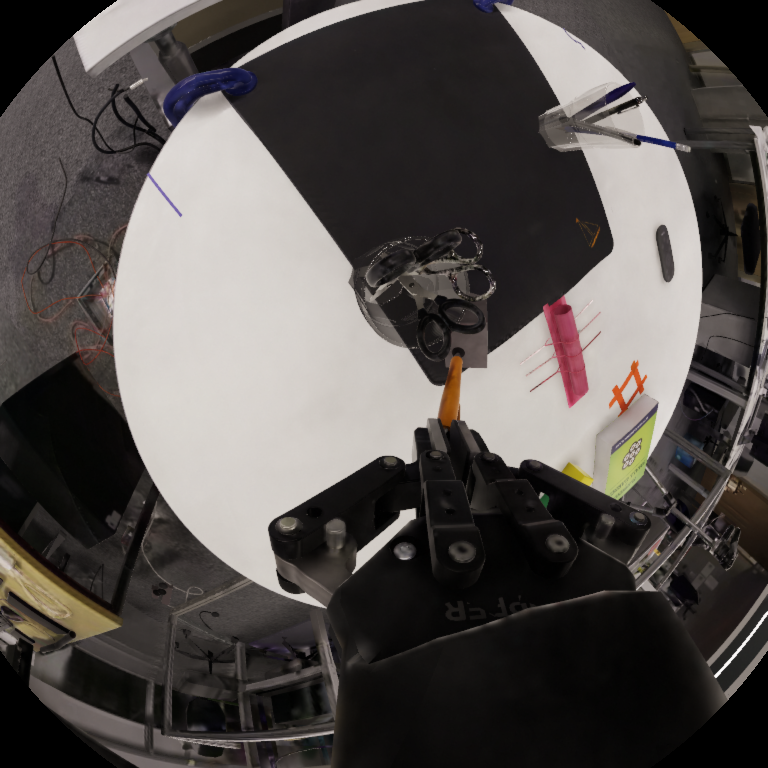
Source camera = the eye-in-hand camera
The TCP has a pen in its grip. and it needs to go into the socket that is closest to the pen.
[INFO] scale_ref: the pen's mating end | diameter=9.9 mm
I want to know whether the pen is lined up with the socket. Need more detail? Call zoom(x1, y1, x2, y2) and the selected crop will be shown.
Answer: zoom(400, 310, 500, 410)
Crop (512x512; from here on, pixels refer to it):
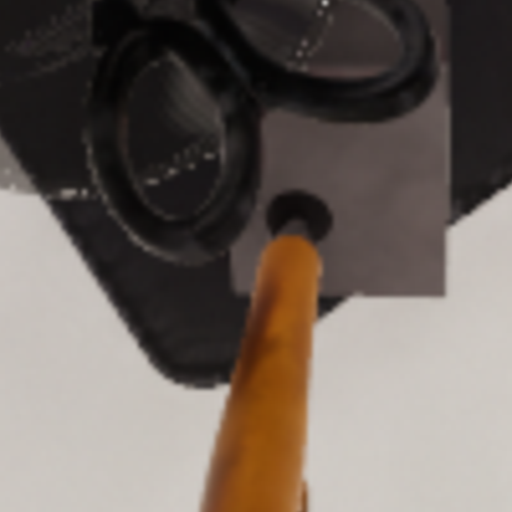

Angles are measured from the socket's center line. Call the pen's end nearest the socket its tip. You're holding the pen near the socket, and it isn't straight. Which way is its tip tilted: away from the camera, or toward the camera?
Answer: away

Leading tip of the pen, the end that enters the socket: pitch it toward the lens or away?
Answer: Toward the lens

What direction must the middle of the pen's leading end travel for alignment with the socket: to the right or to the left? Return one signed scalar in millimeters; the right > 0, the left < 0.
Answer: 0.2

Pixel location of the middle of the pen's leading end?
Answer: (296, 224)

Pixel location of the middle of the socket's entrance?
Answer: (298, 219)

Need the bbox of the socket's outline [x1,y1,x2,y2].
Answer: [264, 190, 332, 246]

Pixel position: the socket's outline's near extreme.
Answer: (302, 191)

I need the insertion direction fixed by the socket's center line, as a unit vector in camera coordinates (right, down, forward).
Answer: [0.26, -0.66, 0.71]

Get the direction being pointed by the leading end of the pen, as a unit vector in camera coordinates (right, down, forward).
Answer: [0.26, -0.44, 0.86]

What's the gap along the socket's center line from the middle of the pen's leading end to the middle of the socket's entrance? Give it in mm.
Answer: 2.3 mm

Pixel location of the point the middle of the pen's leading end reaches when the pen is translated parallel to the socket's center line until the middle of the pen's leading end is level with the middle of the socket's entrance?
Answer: (297, 216)

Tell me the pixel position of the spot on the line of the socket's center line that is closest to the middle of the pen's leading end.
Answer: (297, 226)

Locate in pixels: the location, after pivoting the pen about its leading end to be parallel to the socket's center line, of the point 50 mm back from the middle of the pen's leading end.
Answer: (268, 423)

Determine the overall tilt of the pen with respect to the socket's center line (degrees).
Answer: 15 degrees
